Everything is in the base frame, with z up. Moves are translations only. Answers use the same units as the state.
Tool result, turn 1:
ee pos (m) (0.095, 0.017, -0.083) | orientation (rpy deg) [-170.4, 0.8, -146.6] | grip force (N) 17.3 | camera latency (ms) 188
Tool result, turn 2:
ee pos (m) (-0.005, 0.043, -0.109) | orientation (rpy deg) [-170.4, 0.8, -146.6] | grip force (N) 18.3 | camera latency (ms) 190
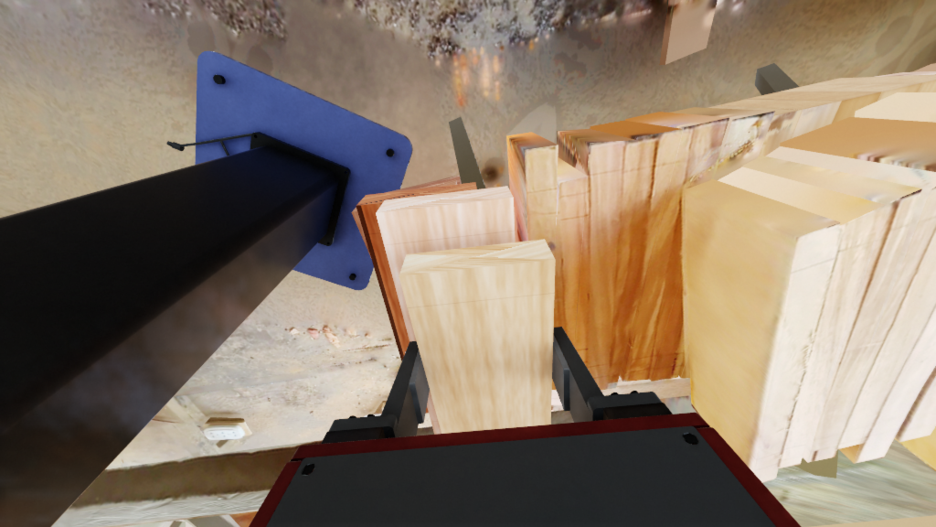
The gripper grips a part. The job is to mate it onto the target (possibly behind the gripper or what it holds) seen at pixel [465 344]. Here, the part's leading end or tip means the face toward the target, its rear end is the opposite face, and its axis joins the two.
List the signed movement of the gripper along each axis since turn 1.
(-0.100, 0.026, -0.026)
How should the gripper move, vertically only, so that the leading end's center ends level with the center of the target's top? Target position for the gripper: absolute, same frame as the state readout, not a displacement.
(-0.005, 0.043, -0.118)
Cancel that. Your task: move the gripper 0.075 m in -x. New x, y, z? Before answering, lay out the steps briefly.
Now at (-0.005, 0.043, -0.109)
Move by (-0.075, 0.000, 0.000)
x: -0.005 - 0.075 = -0.080
y: 0.043 + 0.000 = 0.043
z: -0.109 + 0.000 = -0.109
Answer: (-0.080, 0.043, -0.109)
